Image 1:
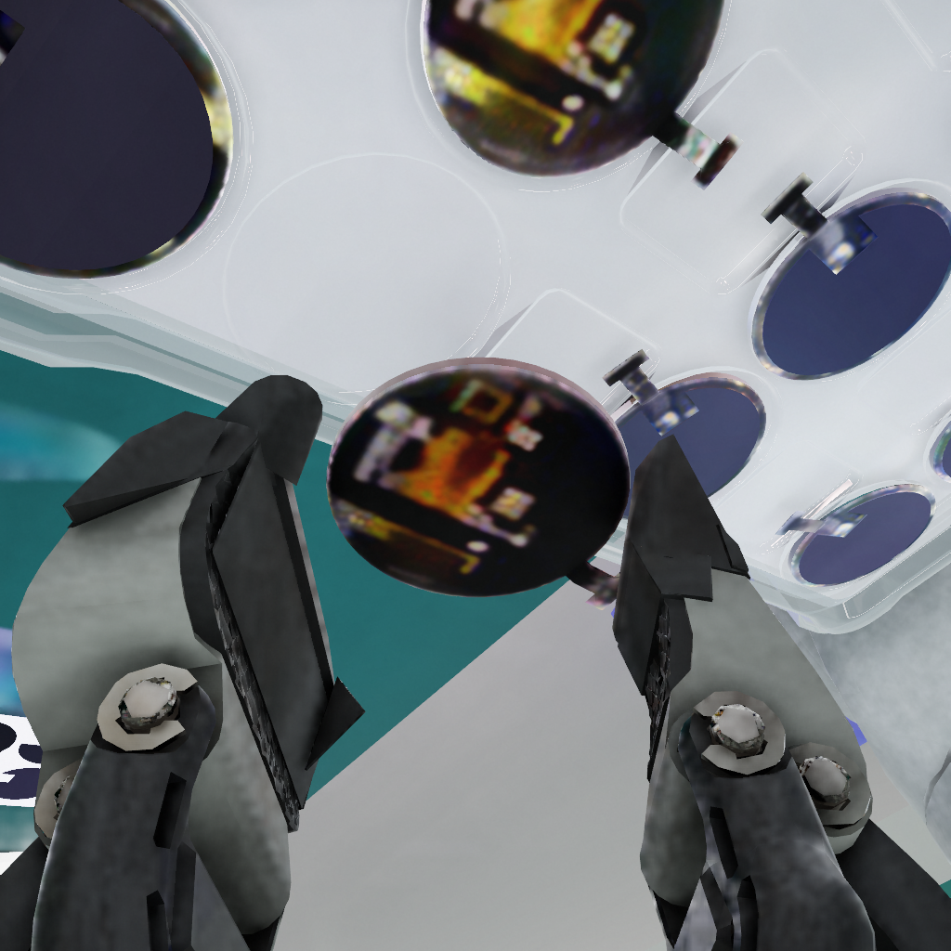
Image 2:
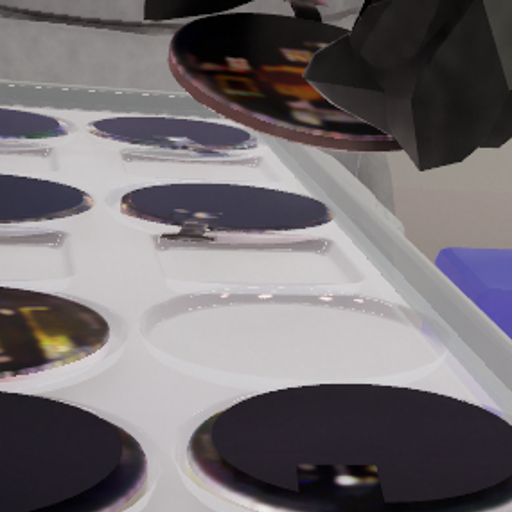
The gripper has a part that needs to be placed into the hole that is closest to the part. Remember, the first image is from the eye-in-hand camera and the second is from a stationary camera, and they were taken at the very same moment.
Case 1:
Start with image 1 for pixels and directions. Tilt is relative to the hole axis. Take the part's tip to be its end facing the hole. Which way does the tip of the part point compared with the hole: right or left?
Right
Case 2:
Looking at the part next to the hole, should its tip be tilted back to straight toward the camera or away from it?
Its tip should be tilted back toward the camera.
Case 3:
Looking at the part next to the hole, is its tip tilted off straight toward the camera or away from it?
Its tip is tilted off away from the camera.
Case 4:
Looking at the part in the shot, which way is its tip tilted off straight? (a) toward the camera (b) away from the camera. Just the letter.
b
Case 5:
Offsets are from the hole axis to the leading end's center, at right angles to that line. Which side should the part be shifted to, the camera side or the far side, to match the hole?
The camera side, 13 mm.
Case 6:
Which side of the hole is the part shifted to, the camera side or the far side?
The far side, 13 mm.
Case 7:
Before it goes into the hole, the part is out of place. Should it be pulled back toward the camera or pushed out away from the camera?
Pulled back
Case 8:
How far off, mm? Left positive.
-6 mm
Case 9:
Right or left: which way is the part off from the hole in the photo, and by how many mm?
Right, 6 mm
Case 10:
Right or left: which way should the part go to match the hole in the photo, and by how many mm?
Left, 6 mm
